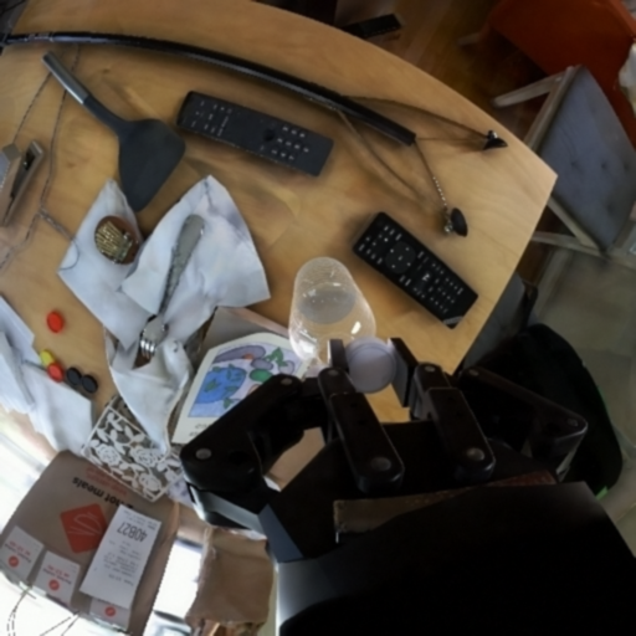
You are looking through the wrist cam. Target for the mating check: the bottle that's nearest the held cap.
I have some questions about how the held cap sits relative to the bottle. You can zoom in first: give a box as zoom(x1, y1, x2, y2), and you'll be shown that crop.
zoom(280, 260, 440, 420)
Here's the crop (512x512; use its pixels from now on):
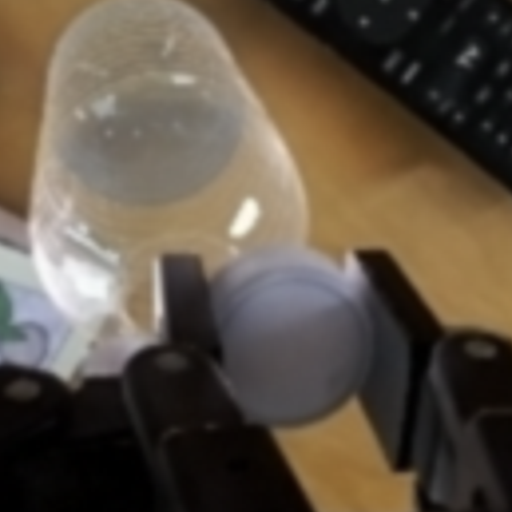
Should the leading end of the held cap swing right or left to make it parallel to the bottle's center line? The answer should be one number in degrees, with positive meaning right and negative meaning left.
2
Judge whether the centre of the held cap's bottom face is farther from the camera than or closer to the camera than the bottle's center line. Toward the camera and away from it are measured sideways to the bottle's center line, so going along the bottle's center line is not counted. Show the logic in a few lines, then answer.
Leading end at (276, 327), bottle at (182, 299)
Gap along the axis ≈ 27.7 mm
Pushed straight on, it lands at (251, 259)
Its miss has a component of 19.7 px closer to the camera
Scale that way ≈ 4.78 px/mm
Offset = 19.7 / 4.78 = 4.1 mm
Answer: Closer
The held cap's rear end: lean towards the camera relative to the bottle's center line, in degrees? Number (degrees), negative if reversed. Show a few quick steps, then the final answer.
If it were straight, the held cap would be seen about 29° from end-on
It's seen about 22° from end-on
Its rear end leans 29 - 22 = 7° closer to the camera, so its leading end points farther from the camera
Answer: 7
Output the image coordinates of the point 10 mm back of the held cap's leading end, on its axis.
(287, 349)
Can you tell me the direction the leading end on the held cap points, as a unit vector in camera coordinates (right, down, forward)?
[-0.03, -0.20, 0.98]
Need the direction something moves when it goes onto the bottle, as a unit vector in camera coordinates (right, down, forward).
[-0.03, -0.33, 0.94]
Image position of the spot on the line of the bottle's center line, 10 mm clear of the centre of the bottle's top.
(187, 323)
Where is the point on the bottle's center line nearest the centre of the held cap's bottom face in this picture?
(196, 372)
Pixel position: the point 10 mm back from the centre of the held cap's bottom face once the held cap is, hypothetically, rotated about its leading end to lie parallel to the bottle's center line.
(287, 357)
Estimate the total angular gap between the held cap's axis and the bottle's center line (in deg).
8°
